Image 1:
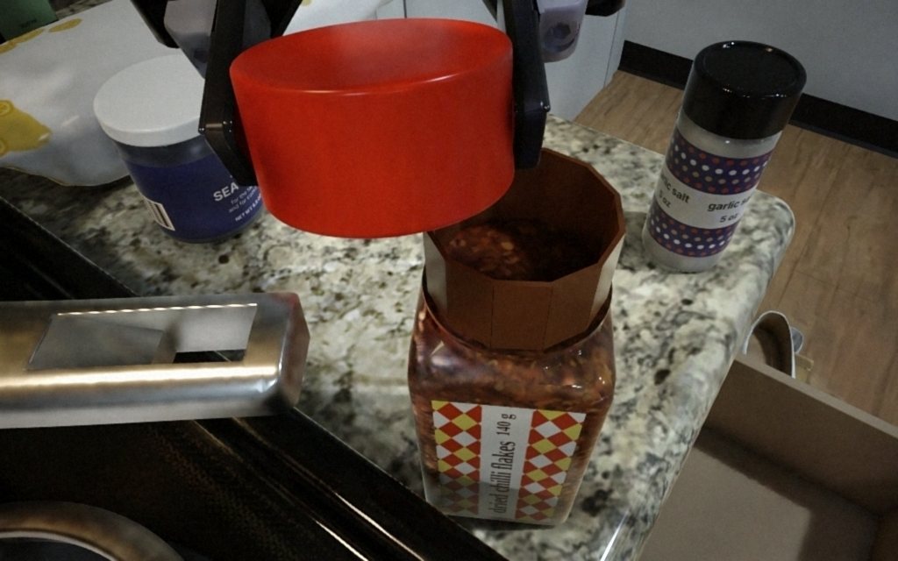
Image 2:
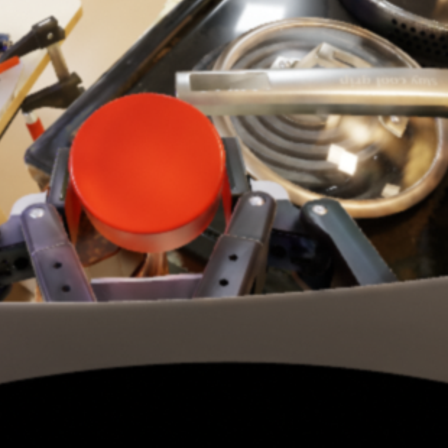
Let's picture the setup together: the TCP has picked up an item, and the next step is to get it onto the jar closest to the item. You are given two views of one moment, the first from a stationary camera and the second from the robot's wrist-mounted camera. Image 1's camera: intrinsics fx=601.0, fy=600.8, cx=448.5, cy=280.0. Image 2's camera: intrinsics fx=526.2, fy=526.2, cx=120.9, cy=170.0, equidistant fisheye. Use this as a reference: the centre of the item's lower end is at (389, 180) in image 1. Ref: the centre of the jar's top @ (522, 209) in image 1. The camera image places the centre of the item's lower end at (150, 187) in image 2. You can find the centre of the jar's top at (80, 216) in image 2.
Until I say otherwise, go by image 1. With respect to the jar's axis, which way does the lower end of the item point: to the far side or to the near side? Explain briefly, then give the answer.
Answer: If it were straight, the item would be seen about 49° from end-on
It's seen about 65° from end-on
Its upper end leans 65 - 49 = 16° to the far side, so its lower end points to the near side
So: near side

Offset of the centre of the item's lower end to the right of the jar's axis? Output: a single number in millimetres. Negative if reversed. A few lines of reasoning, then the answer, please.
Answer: Lower end at (389, 180), jar at (522, 209)
Gap along the axis ≈ 13.1 mm
Pushed straight on, it lands at (394, 222)
Its miss has a component of 127.8 px left
Scale that way ≈ 4.16 px/mm
Offset = 127.8 / 4.16 = 30.7 mm
So: -30.7

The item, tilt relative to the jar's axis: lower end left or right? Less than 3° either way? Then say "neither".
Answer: neither

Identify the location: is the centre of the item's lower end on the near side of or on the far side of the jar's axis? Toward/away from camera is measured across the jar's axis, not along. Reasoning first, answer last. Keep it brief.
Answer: Image 1: lower end at (389, 180), jar at (522, 209)
Image 2: lower end at (150, 187), jar at (80, 216)
Let g be the gap along the axis, d the offset away from image 1's camera, and s the offset to the right in image 1
s ≈ -30.7 mm
In image 1 it looks 4.1 mm out along the axis: 0.72 g + 0.68 d + 0.1 s = 4.1
In image 2 it looks 0.7 mm out along the axis: 0.58 g - 0.76 d + 0.31 s = 0.7
Solving: g = 13.2 mm, d = -3.4 mm
So: near side
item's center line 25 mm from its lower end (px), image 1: (373, 65)
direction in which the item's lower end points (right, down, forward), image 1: [0.07, 0.82, 0.57]
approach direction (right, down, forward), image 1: [0.03, 0.63, 0.77]
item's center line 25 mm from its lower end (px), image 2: (147, 163)
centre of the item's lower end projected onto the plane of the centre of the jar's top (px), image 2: (154, 205)
